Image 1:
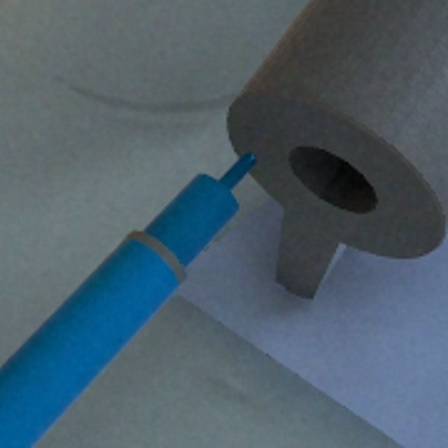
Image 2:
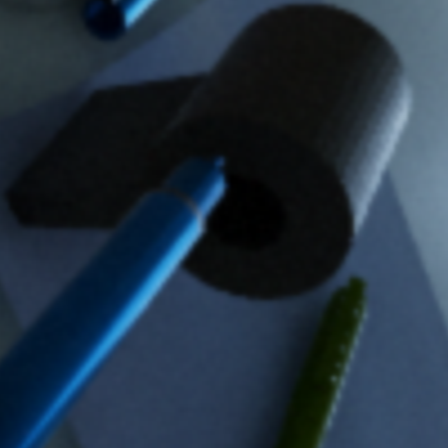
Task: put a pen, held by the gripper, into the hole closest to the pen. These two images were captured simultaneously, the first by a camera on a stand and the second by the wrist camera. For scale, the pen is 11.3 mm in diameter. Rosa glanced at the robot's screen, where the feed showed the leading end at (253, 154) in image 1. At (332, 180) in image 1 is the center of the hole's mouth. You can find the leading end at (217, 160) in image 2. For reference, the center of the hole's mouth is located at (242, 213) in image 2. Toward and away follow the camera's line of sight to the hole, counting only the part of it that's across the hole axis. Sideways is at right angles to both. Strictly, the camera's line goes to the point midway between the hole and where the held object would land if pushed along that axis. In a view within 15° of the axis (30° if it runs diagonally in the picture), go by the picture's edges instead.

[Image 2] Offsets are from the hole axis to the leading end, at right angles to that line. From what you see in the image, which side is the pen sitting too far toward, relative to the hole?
The left

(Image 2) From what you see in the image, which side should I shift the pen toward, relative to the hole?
The right

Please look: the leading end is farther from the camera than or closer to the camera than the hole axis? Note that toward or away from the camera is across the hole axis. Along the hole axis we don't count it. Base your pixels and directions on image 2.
closer

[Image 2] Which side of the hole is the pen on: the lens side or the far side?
the lens side

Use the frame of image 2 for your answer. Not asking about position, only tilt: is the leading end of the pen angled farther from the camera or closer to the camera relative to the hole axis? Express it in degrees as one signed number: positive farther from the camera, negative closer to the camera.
6

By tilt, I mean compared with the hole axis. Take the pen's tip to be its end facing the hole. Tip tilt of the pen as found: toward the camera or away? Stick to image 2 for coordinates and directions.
As found, the tip is tilted 6° away from the camera.

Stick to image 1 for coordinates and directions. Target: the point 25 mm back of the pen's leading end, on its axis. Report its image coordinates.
(150, 265)

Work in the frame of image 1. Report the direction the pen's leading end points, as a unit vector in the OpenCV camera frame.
[0.53, -0.63, 0.57]

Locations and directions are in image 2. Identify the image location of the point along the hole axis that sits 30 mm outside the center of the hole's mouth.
(184, 312)

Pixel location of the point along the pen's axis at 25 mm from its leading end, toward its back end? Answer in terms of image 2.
(165, 224)

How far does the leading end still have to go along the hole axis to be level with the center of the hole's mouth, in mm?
2.9 mm

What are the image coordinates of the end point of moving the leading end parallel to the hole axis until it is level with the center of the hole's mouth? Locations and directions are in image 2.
(222, 151)

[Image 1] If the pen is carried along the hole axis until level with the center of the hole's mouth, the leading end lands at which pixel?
(263, 141)
